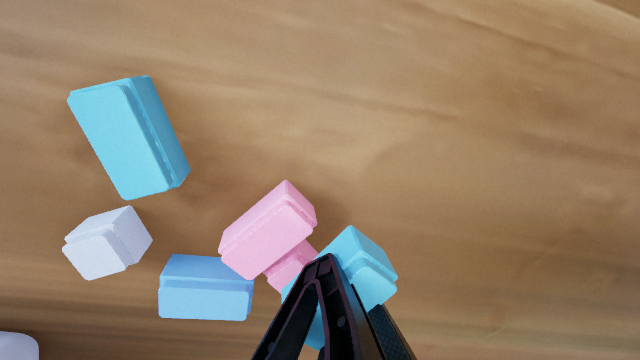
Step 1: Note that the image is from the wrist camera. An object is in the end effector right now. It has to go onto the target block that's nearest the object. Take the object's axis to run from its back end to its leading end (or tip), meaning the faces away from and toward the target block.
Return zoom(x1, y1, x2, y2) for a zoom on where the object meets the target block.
zoom(140, 40, 460, 360)
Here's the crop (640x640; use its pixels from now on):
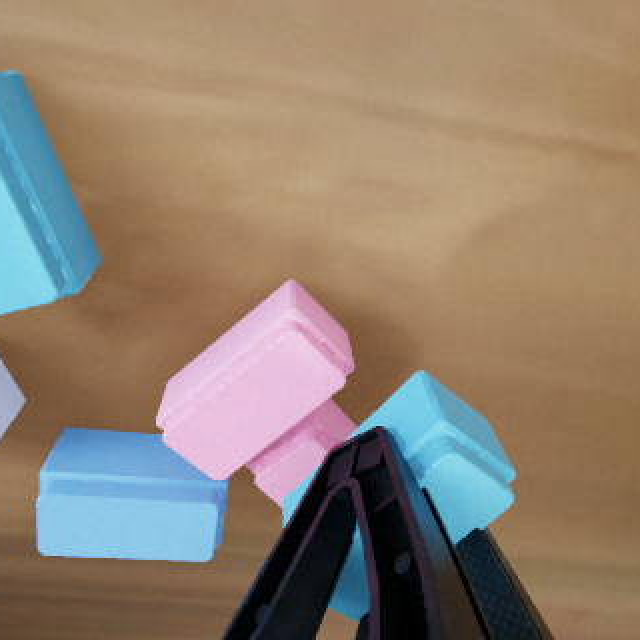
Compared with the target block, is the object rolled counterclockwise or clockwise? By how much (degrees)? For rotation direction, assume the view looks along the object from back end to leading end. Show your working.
Across its leading end, its midline runs from (317, 522) to (455, 394)
Matched to the target block, that would run from (309, 516) to (463, 401)
So it's rolled about 7° counterclockwise
Final answer: 7 deg counterclockwise
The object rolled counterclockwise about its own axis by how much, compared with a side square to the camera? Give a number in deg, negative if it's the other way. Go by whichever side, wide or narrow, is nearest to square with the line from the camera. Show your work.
Across its leading end, its midline runs from (317, 522) to (455, 394)
Square to the camera, that would run from (286, 487) to (480, 434)
So it's rolled about 34° counterclockwise
Final answer: 34
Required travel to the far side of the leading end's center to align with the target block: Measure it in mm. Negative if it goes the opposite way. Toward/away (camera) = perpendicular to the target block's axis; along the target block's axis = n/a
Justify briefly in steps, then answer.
Leading end at (384, 460), target block at (254, 410)
Gap along the axis ≈ 9.5 mm
Pushed straight on, it lands at (376, 430)
Its miss has a component of 34.8 px to the far side
Scale that way ≈ 3.92 px/mm
Offset = 34.8 / 3.92 = 8.9 mm
Final answer: -8.9
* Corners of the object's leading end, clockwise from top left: (280, 501), (420, 367), (488, 420), (352, 542)
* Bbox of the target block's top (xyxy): [156, 326, 352, 485]
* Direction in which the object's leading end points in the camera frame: [-0.14, -0.41, 0.90]
